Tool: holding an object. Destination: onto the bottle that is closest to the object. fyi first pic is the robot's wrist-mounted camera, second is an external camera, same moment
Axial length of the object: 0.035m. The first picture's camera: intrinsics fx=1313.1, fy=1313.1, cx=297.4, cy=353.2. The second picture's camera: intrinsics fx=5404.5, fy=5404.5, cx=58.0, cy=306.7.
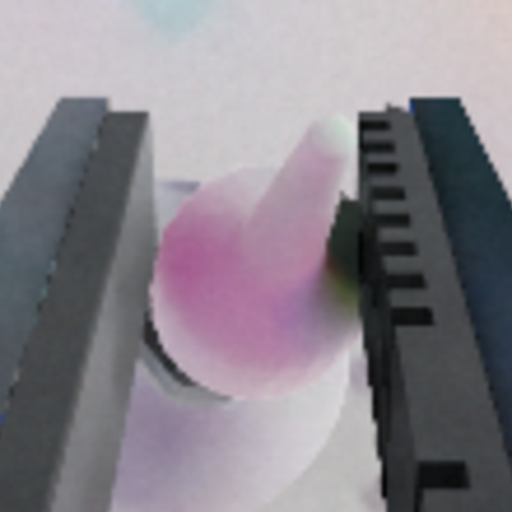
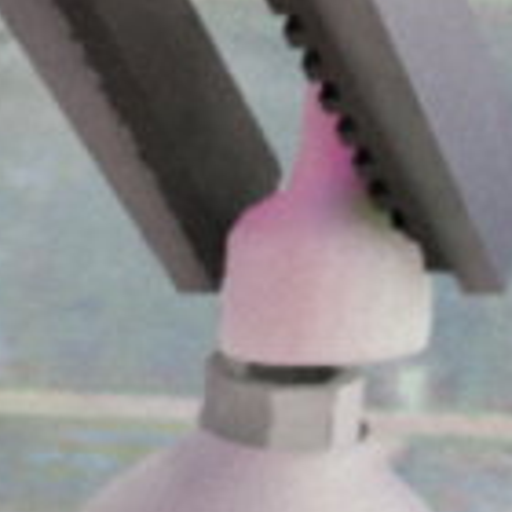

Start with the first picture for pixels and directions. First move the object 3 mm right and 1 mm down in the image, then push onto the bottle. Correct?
Not yet. That move goes the wrong way. Swing the object's top 4° right and 3° down in the image, pivoting on its bottom. Shift the object 3 mm left and 1 mm down in the image. Then slide it straight on.
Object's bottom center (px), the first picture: (252, 300)
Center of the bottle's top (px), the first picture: (216, 316)
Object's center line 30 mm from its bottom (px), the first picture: (310, 164)
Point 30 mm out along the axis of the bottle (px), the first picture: (297, 216)
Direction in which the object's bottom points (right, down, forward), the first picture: [-0.14, 0.22, 0.96]
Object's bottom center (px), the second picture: (322, 354)
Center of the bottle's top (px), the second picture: (285, 366)
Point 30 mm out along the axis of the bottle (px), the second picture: (316, 4)
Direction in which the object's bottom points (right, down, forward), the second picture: [-0.03, 0.97, 0.22]
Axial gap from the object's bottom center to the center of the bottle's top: 1 mm
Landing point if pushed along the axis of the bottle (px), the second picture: (321, 369)
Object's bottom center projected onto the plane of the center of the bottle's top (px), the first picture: (249, 303)
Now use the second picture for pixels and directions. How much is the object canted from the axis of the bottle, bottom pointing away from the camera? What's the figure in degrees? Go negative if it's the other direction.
-5
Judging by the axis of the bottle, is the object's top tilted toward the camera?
No
